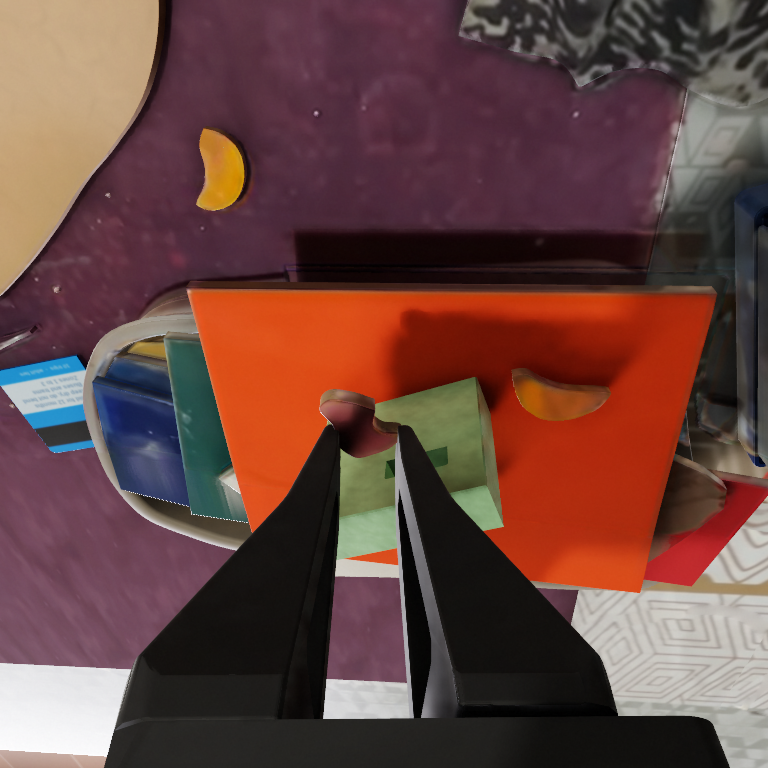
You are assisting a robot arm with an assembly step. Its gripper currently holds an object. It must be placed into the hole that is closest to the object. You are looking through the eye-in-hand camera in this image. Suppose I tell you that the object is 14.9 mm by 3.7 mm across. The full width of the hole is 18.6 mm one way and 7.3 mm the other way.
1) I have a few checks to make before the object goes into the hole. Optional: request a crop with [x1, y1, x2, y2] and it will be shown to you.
[220, 300, 560, 640]
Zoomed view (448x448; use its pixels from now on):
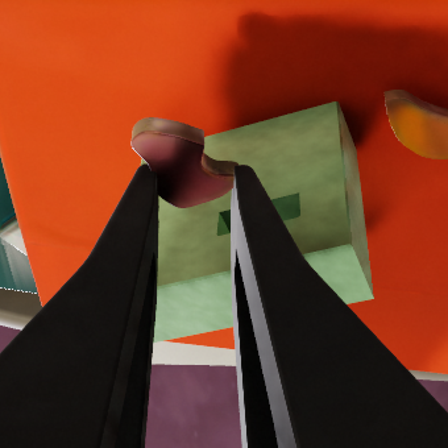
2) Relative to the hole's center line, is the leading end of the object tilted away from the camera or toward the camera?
Away
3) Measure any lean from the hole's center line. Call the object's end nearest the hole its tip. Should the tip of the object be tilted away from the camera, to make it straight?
No
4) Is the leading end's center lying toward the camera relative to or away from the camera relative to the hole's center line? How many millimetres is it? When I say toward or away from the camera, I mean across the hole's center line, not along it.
13.5 mm toward
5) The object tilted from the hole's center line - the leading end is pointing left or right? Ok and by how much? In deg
10 degrees right
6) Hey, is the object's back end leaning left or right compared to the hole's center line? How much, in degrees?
10 degrees left
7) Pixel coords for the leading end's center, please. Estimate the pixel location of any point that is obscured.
(210, 194)
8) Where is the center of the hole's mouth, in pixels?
(258, 214)
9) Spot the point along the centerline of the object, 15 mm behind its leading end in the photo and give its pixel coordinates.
(166, 146)
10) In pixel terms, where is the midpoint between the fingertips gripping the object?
(195, 188)
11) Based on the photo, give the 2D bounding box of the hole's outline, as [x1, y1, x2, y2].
[216, 192, 300, 236]
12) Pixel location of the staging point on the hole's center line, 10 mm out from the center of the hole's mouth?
(241, 180)
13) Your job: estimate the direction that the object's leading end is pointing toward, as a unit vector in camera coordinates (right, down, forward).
[0.49, 0.61, 0.63]
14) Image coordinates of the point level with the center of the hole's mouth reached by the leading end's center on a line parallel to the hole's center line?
(249, 269)
